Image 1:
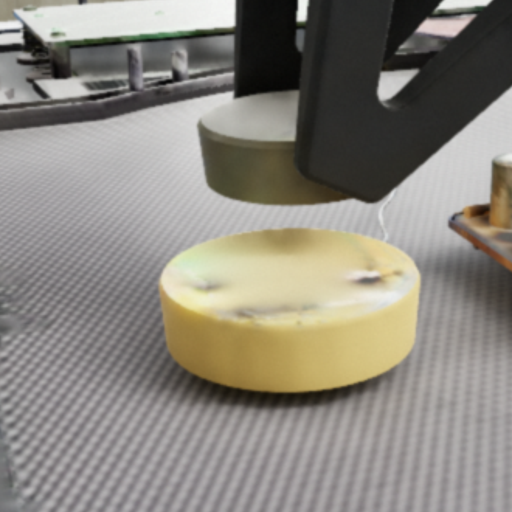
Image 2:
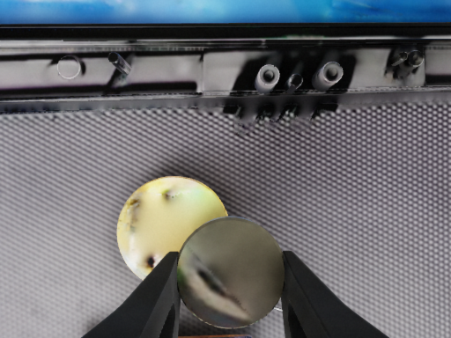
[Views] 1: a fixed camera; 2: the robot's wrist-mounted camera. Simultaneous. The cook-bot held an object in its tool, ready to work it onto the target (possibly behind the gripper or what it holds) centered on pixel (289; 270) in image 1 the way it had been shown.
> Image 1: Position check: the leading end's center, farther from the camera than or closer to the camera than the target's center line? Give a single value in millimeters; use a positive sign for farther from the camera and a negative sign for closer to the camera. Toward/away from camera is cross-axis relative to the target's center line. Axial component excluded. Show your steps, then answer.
Image 1: leading end at [300, 174], target at [289, 270]
Image 2: leading end at [230, 264], target at [173, 233]
Let g be the gap along the axis, d the offset away from image 1's camera, and s the offset to the right in image 1
s ≈ 2.1 mm
In image 1 it looks 15.8 mm out along the axis: 0.93 g + 0.38 d = 15.8
In image 2 it looks 20.5 mm across the axis (right is positive): 0.96 d + 0.29 s = 20.5
Solving: g = 8.5 mm, d = 20.7 mm
Final answer: 20.7

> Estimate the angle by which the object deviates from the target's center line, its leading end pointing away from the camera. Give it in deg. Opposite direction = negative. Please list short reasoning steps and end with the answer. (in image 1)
If it were straight, the object would be seen about 73° from end-on
It's seen about 72° from end-on
Its rear end leans 73 - 72 = 1° closer to the camera, so its leading end points farther from the camera
Final answer: 1

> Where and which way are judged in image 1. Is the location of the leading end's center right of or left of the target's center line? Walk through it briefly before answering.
Leading end at [300, 174], target at [289, 270]
Gap along the axis ≈ 8.6 mm
Pushed straight on, it lands at [301, 223]
Its miss has a component of 13.0 px right
Scale that way ≈ 6.3 px/mm
Offset = 13.0 / 6.3 = 2.1 mm
Final answer: Right

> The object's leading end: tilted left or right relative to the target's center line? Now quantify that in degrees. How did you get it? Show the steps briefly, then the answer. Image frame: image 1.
Leading end at [300, 174]
10 mm back along its center line: [297, 114]
If it were straight, that would be at [298, 114]
The difference has a component of 1.2 px left
At about 6.2 px/mm, that's 1.2 / 6.2 = 0.2 mm
Its rear end leans asin(0.2 / 10) = 1° that way, so its leading end points right
Final answer: Right, 1°
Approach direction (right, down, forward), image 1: [0.02, 0.93, 0.36]
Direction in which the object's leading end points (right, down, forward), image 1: [0.04, 0.93, 0.37]
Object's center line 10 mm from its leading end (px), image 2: [230, 273]
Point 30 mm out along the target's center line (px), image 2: [157, 257]
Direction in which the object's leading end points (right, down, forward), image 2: [0.00, 0.00, 1.00]
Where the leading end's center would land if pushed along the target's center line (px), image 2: [229, 257]
